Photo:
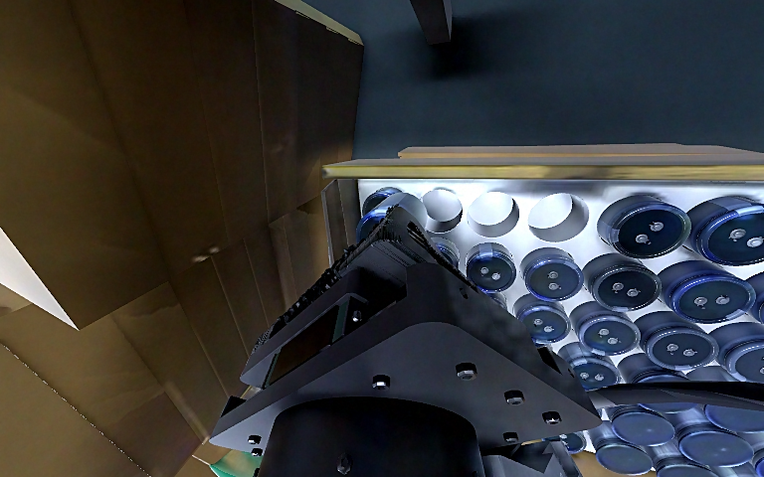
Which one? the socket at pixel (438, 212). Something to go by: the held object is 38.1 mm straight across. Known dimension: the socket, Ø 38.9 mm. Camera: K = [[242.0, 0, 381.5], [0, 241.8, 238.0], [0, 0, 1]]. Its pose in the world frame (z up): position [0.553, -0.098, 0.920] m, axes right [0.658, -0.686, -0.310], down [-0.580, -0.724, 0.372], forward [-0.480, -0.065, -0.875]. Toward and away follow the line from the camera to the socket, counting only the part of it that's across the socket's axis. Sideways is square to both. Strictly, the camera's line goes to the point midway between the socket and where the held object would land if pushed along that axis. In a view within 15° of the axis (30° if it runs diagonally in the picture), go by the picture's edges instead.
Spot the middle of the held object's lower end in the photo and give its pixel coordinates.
(403,216)
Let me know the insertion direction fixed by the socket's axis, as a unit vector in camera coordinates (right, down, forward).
[0.31, -0.37, 0.87]
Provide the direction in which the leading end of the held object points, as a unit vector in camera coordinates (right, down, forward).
[0.30, -0.37, 0.88]
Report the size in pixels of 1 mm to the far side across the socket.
1.1
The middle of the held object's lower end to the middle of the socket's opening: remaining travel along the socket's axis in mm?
Unclear at this size: about 17 to 40 mm. A closer look would help.
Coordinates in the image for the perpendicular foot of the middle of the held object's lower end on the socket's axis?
(434,223)
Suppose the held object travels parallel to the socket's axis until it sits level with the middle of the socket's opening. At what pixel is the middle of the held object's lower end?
(411,205)
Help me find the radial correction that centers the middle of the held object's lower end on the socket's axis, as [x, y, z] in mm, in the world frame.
[14.4, -20.0, 0.0]
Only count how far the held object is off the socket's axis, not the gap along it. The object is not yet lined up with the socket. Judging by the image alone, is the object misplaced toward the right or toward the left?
Toward the left
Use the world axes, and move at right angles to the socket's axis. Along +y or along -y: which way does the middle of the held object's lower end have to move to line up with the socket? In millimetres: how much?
-y, 20 mm
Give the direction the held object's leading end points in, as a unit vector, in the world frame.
[0.00, 0.00, -1.00]
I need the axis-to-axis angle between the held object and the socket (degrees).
0 degrees
